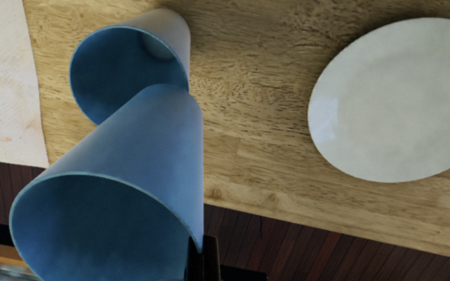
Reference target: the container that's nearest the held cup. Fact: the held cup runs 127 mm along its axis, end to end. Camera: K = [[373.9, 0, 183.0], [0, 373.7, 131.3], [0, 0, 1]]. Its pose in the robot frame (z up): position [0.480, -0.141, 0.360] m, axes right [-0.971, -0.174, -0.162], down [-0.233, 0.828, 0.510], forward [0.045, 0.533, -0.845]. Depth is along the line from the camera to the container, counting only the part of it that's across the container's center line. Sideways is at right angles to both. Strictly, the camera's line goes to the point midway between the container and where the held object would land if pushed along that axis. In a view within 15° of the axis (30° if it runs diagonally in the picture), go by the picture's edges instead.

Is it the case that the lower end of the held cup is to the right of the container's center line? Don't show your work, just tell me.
Yes

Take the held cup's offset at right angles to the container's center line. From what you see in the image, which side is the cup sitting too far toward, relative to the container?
The right

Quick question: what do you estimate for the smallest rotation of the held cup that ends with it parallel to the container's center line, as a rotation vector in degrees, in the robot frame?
[0, -1, 0]

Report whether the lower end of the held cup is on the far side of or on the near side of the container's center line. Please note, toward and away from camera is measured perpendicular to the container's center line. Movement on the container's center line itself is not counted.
Far side

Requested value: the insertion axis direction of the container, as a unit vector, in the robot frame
[0.00, 0.00, -1.00]

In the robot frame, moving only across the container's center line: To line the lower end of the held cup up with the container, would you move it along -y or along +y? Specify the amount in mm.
14.6 mm -y

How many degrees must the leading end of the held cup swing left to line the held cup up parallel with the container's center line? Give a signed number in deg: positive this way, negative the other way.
1.1

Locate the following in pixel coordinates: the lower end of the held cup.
(167,116)

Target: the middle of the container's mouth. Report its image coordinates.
(127,87)

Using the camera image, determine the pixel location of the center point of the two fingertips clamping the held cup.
(200,253)

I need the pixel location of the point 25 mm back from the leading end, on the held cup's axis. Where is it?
(158,134)

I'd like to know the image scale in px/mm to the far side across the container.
1.2

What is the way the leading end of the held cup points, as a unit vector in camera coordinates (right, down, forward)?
[0.18, -0.50, 0.84]

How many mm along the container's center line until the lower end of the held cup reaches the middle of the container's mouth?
1.4 mm

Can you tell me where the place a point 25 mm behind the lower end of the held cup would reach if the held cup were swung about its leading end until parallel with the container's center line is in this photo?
(159,134)

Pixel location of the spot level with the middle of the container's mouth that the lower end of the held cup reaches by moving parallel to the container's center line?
(167,115)
